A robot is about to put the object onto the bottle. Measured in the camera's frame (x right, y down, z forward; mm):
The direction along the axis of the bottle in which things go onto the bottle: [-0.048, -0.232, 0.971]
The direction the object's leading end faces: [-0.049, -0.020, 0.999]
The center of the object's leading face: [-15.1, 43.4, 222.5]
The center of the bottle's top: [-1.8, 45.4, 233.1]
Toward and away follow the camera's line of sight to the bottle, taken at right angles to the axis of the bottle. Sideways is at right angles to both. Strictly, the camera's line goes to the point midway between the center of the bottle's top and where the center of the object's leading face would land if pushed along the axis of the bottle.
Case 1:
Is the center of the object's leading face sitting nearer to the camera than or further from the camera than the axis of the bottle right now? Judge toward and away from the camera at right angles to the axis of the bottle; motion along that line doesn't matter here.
Nearer
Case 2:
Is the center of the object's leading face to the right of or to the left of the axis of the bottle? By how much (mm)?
Left, 13.7 mm
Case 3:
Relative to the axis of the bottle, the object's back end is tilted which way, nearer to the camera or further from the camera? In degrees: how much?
Nearer, 12.3 deg
